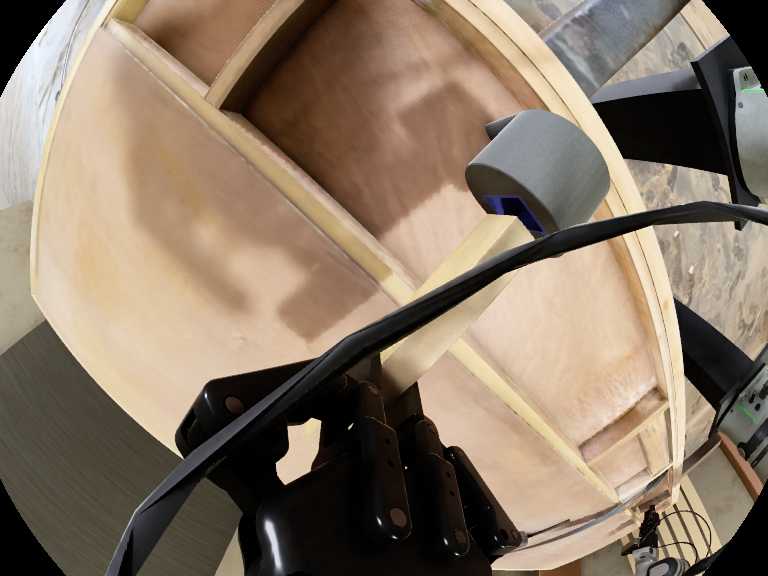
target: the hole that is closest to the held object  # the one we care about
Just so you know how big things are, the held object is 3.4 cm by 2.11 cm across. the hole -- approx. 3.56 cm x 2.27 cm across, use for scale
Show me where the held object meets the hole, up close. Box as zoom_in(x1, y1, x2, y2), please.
zoom_in(330, 140, 620, 430)
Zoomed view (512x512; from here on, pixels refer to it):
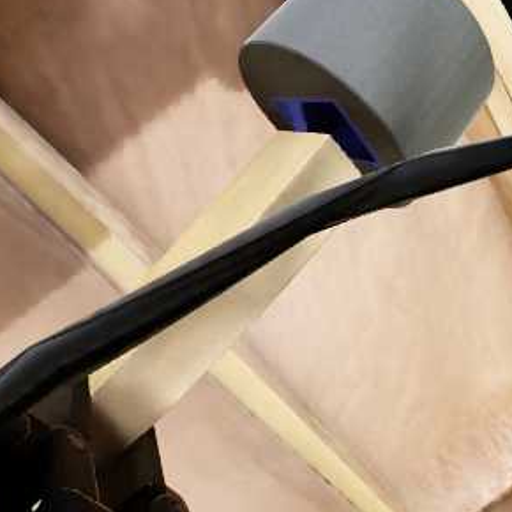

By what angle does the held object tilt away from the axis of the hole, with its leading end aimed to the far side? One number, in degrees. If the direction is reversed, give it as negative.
-1

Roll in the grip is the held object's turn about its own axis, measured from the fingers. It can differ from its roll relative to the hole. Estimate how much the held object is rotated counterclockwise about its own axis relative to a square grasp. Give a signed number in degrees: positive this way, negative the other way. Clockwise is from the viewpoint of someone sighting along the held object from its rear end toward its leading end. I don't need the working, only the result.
-2

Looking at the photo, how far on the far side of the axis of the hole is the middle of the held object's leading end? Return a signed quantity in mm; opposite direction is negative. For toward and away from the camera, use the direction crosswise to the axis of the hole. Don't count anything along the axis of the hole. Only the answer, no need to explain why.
2.4

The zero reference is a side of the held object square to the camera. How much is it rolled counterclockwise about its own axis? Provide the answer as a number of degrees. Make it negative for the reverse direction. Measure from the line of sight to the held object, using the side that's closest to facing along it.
-25

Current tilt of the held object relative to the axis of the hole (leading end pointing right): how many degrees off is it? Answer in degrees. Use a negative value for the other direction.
-1

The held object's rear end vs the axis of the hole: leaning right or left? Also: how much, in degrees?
1° right

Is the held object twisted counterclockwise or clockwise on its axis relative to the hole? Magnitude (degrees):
2° counterclockwise

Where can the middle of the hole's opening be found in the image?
[322, 129]

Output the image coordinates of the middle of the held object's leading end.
[321, 155]

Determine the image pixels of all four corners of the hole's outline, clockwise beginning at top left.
[273, 101], [332, 102], [376, 162], [313, 150]

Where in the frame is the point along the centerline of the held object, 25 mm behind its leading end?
[269, 215]

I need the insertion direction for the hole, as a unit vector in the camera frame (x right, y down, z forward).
[0.68, -0.72, -0.11]

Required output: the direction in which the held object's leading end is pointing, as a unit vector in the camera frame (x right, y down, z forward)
[0.67, -0.74, -0.12]

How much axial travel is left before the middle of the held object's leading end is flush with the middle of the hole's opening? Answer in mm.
5.7 mm

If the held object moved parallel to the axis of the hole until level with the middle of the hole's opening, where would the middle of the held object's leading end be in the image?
[332, 142]

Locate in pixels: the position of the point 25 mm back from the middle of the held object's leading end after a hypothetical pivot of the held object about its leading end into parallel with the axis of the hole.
[268, 214]

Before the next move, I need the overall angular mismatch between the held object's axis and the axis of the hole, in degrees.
1
